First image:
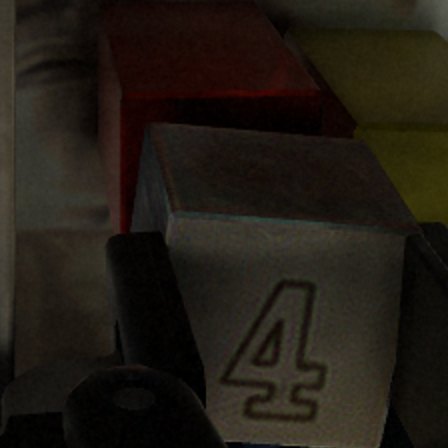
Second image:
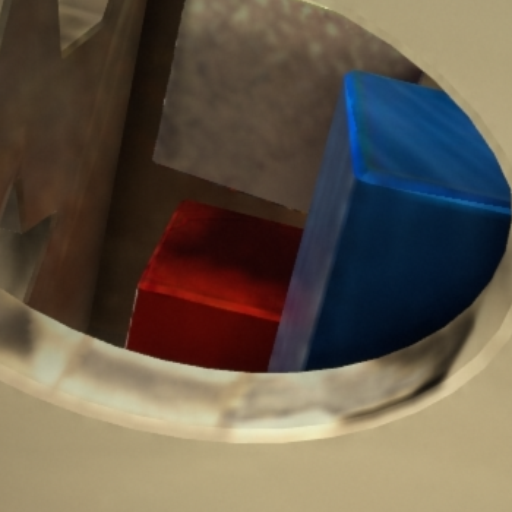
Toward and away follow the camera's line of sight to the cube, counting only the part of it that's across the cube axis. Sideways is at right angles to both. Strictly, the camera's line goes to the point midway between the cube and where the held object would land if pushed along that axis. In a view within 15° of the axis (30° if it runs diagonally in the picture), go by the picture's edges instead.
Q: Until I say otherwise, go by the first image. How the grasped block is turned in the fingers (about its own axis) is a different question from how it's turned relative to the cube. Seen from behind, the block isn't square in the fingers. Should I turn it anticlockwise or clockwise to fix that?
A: anticlockwise
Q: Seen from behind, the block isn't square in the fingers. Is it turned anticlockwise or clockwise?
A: clockwise
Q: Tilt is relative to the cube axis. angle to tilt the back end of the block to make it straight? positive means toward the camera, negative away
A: +4°
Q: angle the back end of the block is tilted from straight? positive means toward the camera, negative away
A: -4°
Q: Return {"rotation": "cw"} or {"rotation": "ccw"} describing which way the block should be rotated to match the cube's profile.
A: {"rotation": "ccw"}
